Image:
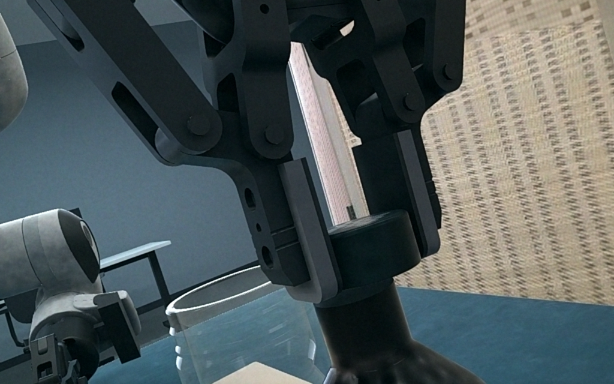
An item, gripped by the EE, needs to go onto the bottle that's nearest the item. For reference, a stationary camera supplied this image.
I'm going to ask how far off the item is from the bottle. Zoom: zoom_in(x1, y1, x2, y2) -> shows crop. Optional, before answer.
zoom_in(250, 180, 440, 370)
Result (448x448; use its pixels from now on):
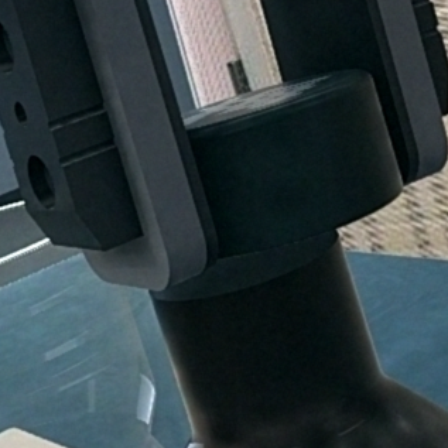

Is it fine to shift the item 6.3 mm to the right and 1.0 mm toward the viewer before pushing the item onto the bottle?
Not yet. That move goes the wrong way. Swing the item's rear end 2° toward the viewer, pivoting on its leading end. Shift the item 6.3 mm to the left and 1.0 mm toward the viewer. Then push it straight on.

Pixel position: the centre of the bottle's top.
x=242, y=261

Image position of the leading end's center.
x=284, y=220

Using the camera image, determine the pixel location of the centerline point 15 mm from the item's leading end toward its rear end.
x=248, y=101

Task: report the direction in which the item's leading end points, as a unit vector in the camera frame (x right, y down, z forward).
[0.29, 0.96, 0.01]

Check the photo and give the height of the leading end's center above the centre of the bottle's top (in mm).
3.1 mm

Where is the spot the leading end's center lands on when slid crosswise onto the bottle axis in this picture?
x=235, y=237
